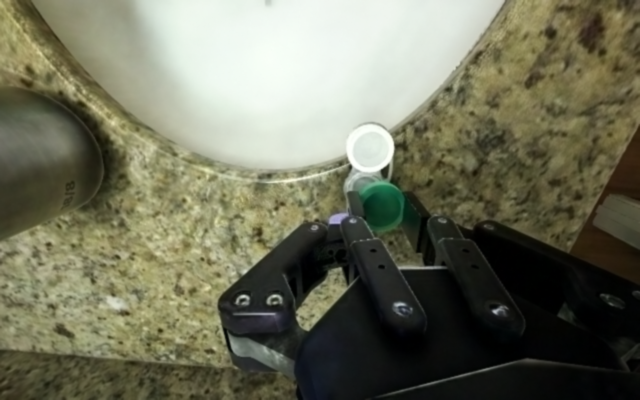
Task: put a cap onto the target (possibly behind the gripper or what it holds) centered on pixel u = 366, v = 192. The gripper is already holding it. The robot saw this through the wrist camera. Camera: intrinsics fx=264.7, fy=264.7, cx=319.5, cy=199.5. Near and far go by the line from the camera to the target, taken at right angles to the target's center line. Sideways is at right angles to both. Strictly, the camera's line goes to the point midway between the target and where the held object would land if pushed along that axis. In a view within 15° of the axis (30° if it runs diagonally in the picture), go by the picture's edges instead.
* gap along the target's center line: 19.4 mm
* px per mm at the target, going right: 1.4
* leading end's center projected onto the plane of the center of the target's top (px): (374, 192)
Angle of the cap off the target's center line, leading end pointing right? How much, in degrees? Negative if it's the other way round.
-1
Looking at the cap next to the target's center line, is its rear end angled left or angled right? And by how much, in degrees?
right, 1°
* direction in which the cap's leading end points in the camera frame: [0.03, -0.35, 0.94]
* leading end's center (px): (378, 204)
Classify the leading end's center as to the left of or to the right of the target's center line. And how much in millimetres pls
right, 4.9 mm
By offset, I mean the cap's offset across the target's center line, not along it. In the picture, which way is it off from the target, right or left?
right
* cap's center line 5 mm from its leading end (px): (380, 207)
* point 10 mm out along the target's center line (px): (368, 197)
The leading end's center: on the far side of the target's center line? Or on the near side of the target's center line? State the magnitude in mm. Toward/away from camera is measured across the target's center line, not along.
far side, 2.5 mm
